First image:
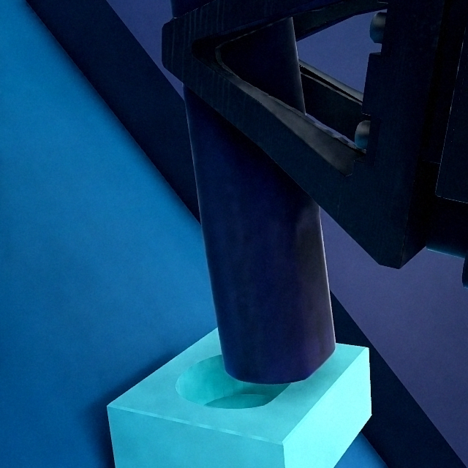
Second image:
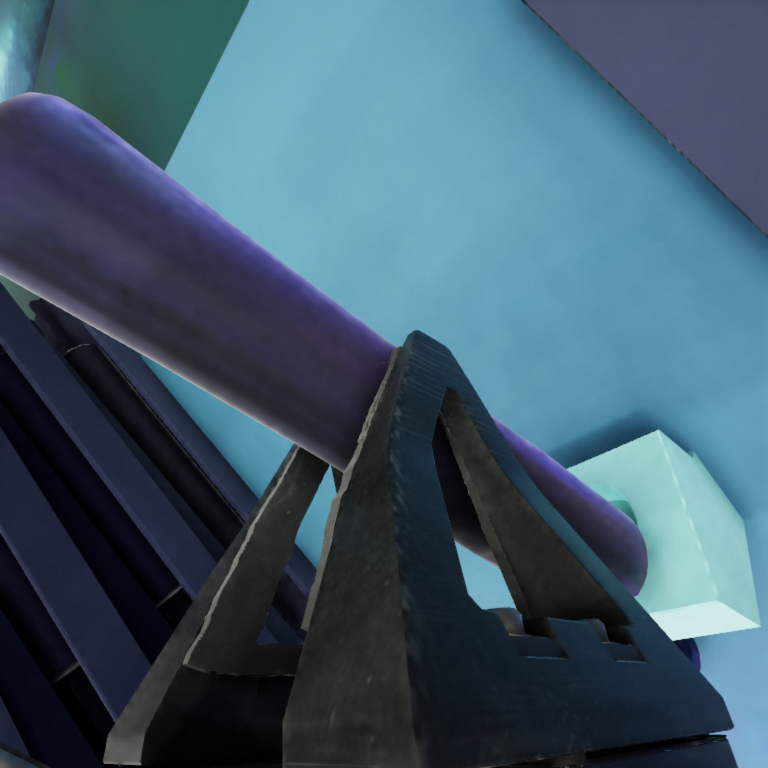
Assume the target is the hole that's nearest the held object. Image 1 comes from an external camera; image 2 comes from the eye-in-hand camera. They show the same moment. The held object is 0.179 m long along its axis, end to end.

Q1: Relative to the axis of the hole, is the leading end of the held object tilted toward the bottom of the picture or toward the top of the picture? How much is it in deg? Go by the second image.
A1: 3 degrees down
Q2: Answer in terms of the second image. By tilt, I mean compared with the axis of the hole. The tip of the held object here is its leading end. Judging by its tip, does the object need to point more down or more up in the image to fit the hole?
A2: up
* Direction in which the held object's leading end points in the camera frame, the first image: [0.14, 0.97, 0.21]
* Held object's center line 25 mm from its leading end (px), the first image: (270, 280)
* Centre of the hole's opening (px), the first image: (239, 378)
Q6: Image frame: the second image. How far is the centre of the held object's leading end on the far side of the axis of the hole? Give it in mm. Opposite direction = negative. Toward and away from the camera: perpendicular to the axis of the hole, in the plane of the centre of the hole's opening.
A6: -11.8
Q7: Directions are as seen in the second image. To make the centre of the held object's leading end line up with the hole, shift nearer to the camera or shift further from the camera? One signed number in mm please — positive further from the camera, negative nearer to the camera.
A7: 11.8
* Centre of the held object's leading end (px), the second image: (597, 561)
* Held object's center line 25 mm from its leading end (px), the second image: (548, 528)
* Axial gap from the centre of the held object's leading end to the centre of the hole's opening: 4.7 mm
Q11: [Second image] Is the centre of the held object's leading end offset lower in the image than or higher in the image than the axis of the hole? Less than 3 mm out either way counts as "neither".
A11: Lower
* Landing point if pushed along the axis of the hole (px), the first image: (282, 376)
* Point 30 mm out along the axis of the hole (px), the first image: (231, 282)
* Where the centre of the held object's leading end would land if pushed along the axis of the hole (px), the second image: (606, 566)
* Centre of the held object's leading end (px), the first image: (281, 361)
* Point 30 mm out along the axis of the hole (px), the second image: (528, 503)
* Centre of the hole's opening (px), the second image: (584, 536)
